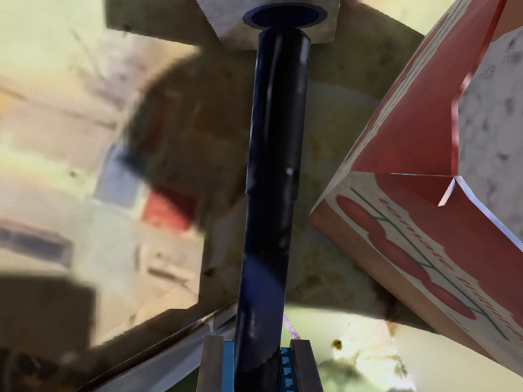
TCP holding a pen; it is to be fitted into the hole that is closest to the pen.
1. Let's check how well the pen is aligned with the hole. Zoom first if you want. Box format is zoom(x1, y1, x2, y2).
zoom(160, 0, 420, 260)
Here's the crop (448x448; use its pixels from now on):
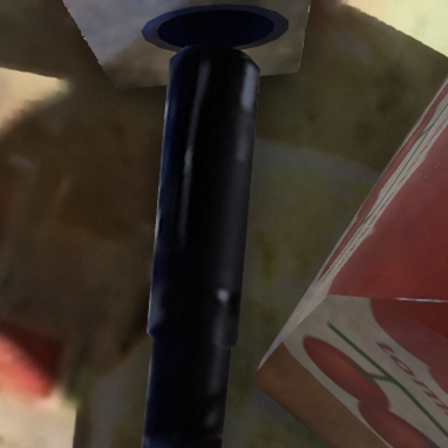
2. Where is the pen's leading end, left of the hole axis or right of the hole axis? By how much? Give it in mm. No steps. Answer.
0 mm
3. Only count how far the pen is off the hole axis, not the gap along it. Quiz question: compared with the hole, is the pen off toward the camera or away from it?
Away from it
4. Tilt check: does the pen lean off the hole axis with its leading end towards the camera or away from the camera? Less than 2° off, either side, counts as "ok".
ok
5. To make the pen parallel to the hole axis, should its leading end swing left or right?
Left
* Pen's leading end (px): x=215, y=54
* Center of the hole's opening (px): x=215, y=30
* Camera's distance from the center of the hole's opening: 12.9 cm
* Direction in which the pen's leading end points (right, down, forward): [0.09, -1.00, 0.00]
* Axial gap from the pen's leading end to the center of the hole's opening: 2 mm
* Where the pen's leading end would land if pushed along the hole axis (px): x=215, y=45
